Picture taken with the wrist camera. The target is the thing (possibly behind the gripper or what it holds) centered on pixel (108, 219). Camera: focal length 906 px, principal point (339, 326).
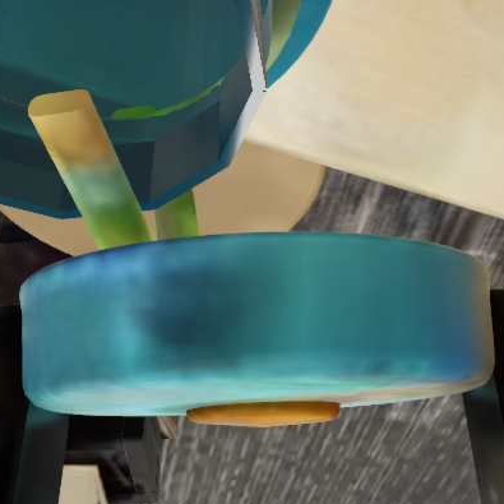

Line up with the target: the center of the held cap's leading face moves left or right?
Left

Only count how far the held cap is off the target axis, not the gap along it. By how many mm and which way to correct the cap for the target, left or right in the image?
24.1 mm left

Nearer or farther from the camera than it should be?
nearer

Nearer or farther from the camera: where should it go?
farther

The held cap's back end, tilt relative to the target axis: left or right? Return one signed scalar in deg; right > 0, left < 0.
5

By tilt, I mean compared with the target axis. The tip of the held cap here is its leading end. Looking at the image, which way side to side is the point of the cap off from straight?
Left

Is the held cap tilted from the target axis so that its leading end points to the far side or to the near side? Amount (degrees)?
Near side, 27 deg

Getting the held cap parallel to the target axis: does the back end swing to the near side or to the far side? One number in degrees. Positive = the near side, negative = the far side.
27

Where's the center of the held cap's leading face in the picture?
(259, 286)

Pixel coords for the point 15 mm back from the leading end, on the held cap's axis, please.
(264, 384)

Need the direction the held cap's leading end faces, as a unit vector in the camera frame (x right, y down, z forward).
[-0.06, -0.99, 0.16]

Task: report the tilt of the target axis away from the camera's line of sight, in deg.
47 deg

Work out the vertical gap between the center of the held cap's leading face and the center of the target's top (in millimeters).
16.3 mm

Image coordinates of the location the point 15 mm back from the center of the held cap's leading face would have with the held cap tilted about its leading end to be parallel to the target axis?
(260, 368)

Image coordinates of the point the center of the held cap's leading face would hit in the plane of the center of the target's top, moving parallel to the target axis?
(258, 209)
